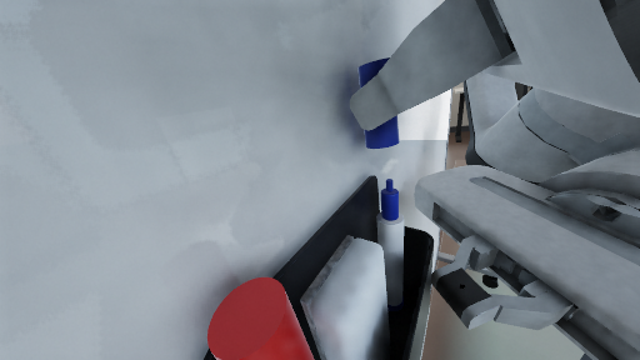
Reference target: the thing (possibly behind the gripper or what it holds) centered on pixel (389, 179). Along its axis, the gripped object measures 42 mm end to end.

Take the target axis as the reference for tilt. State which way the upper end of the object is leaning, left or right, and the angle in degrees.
Left, 1.8 degrees
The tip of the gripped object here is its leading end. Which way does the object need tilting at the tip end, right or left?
Left
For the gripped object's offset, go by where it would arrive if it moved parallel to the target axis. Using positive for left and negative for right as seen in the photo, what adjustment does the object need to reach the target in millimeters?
-3.2 mm
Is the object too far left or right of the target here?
left
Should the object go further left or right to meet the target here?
right
